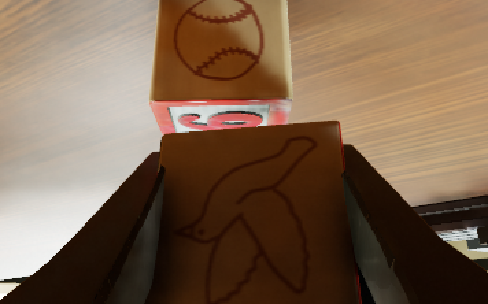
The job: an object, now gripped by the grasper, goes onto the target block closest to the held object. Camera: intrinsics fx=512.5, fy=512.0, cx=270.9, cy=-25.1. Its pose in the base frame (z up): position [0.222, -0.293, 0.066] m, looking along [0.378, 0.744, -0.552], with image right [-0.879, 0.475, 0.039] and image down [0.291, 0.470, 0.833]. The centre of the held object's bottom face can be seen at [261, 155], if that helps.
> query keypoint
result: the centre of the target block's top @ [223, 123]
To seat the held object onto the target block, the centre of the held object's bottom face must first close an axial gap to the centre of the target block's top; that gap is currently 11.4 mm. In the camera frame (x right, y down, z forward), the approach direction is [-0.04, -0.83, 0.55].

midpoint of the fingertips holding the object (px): [253, 172]
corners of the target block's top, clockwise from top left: [146, 101], [294, 99], [284, 140], [164, 143]
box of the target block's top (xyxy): [146, 99, 294, 143]
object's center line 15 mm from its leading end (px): [262, 241]
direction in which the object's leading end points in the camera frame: [-0.03, -0.76, 0.65]
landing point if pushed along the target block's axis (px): [259, 98]
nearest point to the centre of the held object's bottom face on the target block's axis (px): [222, 175]
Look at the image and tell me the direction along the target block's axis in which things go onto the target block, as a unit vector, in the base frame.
[0.00, 0.00, -1.00]
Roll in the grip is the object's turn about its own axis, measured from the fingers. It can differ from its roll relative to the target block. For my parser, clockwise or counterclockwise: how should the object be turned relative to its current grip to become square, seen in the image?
clockwise
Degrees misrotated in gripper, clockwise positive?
-8°
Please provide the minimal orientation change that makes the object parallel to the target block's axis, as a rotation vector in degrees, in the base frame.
[-6, 3, 0]
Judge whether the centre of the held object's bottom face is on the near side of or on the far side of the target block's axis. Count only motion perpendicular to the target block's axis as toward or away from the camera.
near side
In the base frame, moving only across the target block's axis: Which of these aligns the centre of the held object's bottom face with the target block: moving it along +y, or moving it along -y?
+y
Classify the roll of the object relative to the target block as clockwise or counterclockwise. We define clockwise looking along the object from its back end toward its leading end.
counterclockwise
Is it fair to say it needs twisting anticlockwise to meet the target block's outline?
No
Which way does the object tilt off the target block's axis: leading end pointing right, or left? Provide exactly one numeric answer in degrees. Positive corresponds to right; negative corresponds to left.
1
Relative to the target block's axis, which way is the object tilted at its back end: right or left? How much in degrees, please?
1° left
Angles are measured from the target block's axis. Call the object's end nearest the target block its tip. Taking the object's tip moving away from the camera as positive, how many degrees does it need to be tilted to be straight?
-7°
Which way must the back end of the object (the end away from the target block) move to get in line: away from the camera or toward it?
Away from the camera
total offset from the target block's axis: 17.6 mm
